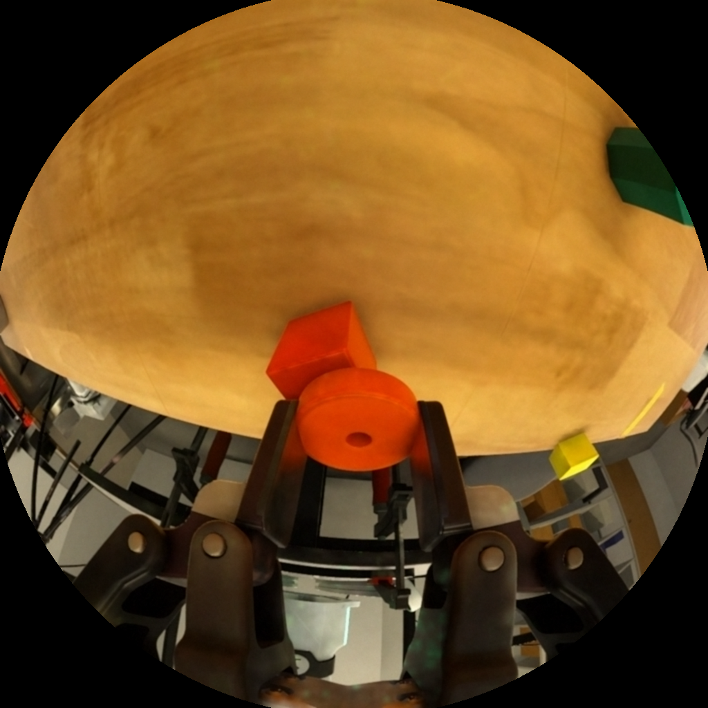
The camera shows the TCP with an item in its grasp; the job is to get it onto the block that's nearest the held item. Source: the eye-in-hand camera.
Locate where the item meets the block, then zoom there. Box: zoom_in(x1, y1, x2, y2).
zoom_in(200, 250, 520, 570)
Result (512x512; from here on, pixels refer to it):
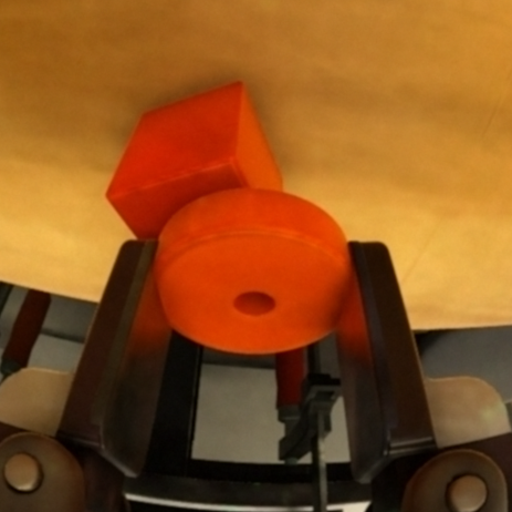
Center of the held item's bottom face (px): [253, 262]
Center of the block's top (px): [199, 237]
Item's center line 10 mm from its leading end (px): [251, 304]
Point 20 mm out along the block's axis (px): [186, 321]
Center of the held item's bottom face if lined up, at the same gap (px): [196, 259]
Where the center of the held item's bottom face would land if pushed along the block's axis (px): [254, 240]
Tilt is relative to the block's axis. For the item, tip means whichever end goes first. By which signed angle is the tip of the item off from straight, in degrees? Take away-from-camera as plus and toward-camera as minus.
+3°
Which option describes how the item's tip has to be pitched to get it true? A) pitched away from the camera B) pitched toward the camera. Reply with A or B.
B
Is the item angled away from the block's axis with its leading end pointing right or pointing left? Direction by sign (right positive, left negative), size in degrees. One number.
0
